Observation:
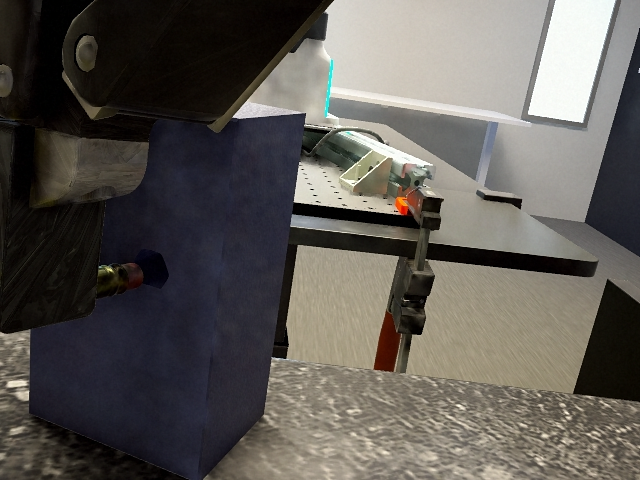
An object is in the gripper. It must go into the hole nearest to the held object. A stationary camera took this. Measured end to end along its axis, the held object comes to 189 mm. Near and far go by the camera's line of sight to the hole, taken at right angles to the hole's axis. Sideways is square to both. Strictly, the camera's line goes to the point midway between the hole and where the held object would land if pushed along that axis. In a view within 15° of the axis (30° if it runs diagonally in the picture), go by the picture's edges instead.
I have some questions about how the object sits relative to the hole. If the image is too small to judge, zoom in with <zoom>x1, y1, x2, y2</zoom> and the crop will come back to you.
<zoom>80, 200, 190, 310</zoom>
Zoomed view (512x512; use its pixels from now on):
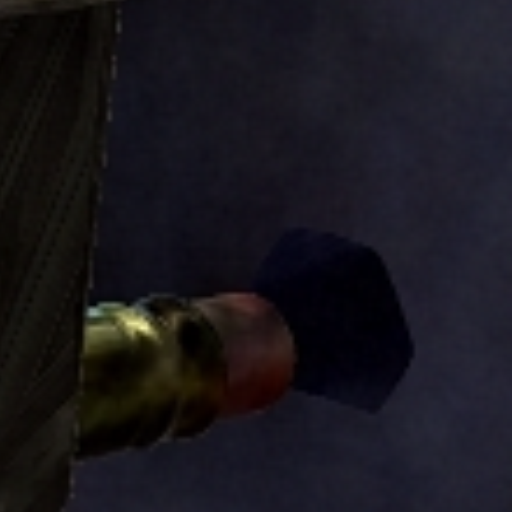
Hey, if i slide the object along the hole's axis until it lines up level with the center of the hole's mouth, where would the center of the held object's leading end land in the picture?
(303, 331)
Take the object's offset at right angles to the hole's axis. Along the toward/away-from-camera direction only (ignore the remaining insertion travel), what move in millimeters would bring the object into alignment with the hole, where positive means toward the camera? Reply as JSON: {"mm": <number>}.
{"mm": 1.6}
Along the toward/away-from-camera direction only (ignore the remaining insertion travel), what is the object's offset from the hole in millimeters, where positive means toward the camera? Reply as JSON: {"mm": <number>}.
{"mm": -1.6}
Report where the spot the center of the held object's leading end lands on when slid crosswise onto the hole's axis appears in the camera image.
(283, 346)
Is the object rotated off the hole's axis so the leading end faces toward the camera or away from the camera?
toward
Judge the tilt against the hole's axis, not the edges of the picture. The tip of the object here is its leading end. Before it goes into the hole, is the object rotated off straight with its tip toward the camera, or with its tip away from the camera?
It's rotated with its tip toward the camera.
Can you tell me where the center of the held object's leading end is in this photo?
(258, 350)
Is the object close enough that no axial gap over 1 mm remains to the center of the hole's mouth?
no
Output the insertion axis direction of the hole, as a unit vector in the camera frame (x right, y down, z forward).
[0.36, -0.22, 0.91]
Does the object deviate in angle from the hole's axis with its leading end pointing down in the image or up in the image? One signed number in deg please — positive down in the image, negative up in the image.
9
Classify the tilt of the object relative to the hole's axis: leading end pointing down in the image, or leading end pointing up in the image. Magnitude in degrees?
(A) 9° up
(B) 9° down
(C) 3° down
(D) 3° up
B
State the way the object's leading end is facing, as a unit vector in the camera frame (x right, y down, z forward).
[0.50, -0.11, 0.86]
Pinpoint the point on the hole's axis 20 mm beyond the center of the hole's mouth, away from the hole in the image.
(63, 441)
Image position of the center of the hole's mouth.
(327, 327)
